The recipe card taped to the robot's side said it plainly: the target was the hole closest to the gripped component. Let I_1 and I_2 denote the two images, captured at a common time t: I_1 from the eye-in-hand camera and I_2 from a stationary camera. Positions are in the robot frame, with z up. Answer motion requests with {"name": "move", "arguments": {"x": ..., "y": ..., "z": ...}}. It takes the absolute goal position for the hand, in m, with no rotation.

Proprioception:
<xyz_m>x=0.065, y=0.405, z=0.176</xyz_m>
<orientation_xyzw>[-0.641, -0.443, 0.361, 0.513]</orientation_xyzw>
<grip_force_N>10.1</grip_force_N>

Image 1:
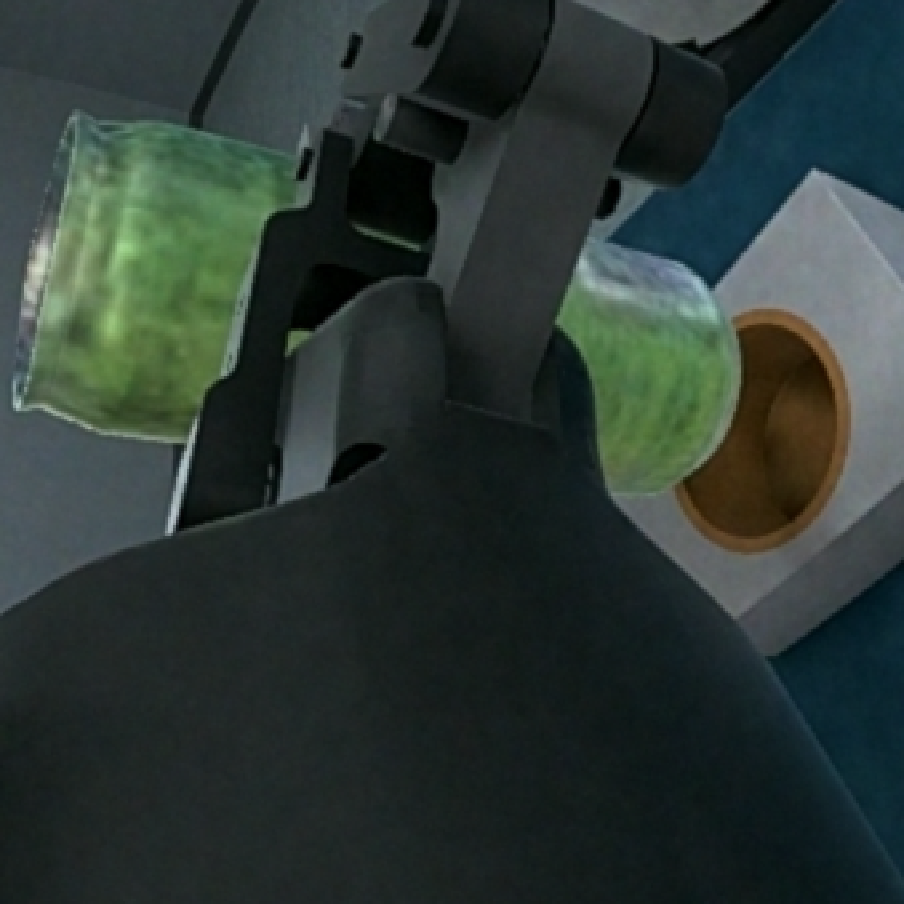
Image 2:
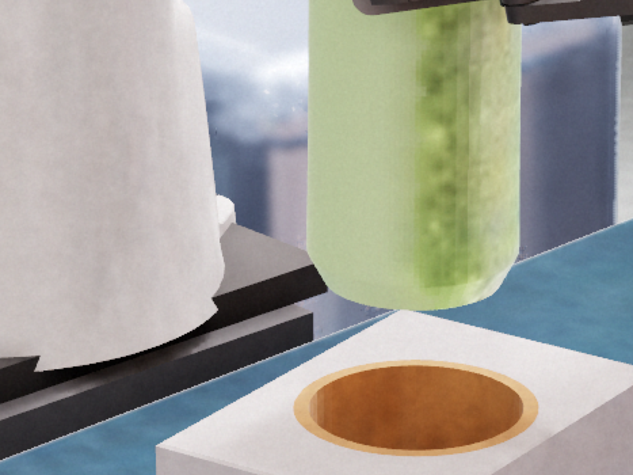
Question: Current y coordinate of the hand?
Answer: 0.405

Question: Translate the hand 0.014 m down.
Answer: {"name": "move", "arguments": {"x": 0.065, "y": 0.405, "z": 0.162}}

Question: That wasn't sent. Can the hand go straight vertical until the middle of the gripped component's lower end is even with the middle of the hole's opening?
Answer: {"name": "move", "arguments": {"x": 0.065, "y": 0.405, "z": 0.142}}
